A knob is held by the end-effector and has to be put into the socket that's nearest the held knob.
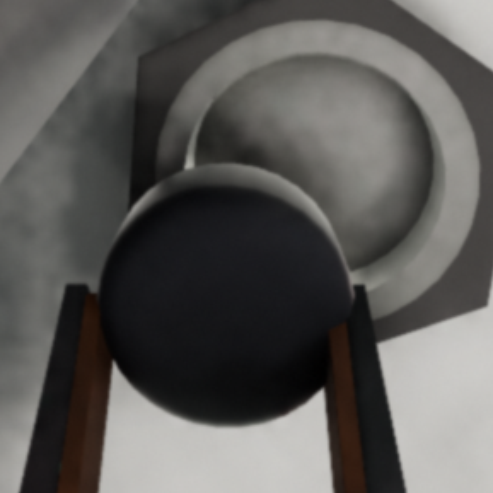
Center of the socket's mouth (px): x=310, y=180
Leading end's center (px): x=226, y=271
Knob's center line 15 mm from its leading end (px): x=223, y=306
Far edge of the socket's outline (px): x=291, y=299
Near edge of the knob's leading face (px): x=242, y=162
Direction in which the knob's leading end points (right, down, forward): [0.09, -0.19, 0.98]
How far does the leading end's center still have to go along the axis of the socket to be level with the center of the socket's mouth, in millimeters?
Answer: Unclear from nearly end-on: roughly 5 to 19 mm. A side view would settle it.
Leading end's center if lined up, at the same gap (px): x=311, y=191
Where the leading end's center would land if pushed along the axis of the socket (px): x=230, y=257
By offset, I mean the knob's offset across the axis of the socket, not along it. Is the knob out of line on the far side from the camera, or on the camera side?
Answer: On the far side from the camera, 18.7 mm.
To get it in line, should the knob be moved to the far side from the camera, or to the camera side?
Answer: To the camera side, 18.7 mm.
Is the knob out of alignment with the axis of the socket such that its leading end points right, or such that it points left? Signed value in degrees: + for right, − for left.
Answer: -4.9
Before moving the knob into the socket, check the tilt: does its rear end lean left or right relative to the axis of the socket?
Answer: Right
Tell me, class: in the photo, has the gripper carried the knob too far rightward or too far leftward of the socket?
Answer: It has carried it too far leftward.
